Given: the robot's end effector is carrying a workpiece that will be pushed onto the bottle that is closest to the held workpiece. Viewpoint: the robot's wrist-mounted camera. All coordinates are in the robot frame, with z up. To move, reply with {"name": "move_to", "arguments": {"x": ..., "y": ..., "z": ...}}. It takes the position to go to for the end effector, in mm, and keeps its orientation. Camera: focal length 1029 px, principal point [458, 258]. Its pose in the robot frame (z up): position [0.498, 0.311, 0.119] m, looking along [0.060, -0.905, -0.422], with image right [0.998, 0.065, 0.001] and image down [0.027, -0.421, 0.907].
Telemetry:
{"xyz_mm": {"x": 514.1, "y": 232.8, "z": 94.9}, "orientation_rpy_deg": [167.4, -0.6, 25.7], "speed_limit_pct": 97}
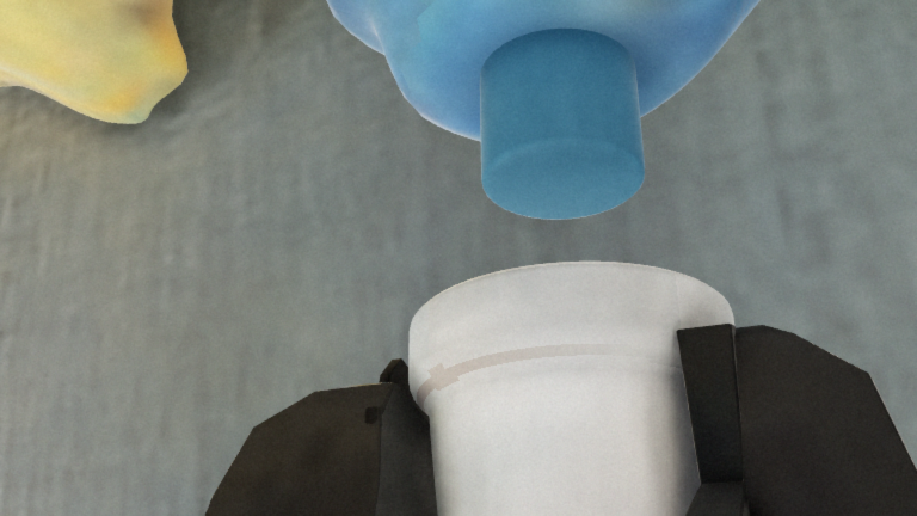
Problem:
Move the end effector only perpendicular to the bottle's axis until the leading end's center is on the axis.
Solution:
{"name": "move_to", "arguments": {"x": 516.0, "y": 222.9, "z": 94.9}}

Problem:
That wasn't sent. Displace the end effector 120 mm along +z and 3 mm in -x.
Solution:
{"name": "move_to", "arguments": {"x": 511.1, "y": 232.8, "z": 214.9}}

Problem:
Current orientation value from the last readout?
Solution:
[167.4, -0.6, 25.7]
